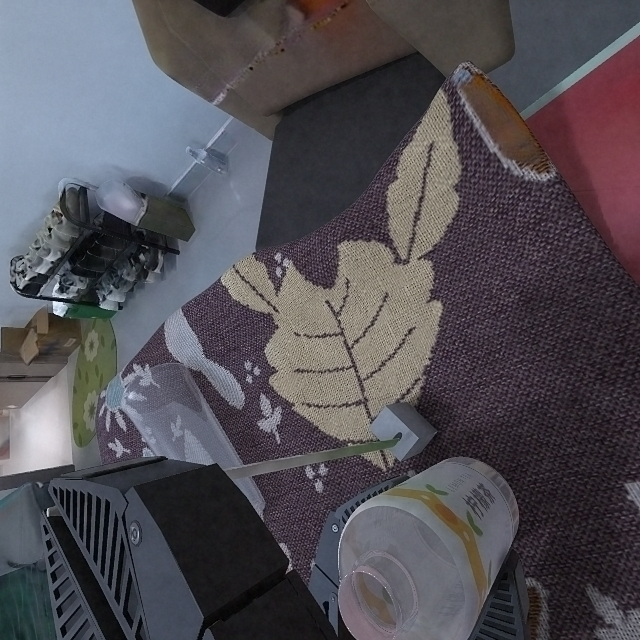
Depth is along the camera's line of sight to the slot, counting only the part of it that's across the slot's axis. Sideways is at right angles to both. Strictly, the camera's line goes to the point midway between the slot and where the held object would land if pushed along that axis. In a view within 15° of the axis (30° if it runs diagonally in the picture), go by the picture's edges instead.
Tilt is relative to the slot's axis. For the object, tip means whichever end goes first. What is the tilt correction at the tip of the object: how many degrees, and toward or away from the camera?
5.8° away from the camera
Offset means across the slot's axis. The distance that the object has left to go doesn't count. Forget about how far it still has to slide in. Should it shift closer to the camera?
No
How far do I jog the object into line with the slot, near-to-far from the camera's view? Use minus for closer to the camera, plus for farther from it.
+2.7 mm
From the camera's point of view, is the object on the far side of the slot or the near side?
The near side
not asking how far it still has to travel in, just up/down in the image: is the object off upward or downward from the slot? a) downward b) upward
a
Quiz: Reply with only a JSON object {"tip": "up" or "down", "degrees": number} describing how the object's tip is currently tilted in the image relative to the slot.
{"tip": "down", "degrees": 4.2}
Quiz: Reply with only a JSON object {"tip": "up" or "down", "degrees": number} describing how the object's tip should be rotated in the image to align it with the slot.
{"tip": "up", "degrees": 4.2}
